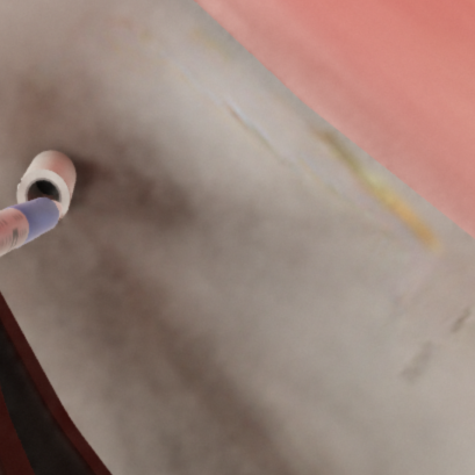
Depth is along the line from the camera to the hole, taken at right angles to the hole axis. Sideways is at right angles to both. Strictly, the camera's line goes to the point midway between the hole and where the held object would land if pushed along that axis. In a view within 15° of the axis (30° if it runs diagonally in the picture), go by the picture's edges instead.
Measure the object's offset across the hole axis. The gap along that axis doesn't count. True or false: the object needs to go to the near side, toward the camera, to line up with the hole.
False
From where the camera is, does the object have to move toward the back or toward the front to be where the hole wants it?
back
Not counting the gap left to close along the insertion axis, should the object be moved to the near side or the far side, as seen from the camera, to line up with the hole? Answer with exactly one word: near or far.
far
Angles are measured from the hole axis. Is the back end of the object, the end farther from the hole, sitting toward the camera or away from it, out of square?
Toward the camera
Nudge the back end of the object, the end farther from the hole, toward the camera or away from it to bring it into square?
Away from it
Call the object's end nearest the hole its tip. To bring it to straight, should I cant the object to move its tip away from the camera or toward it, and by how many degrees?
Tip toward the camera, 7°
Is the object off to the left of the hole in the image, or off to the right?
It's off to the right.
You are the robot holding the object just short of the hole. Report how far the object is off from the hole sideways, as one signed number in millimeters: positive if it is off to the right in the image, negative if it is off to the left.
+6 mm
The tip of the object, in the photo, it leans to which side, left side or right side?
right
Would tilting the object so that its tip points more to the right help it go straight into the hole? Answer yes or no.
no
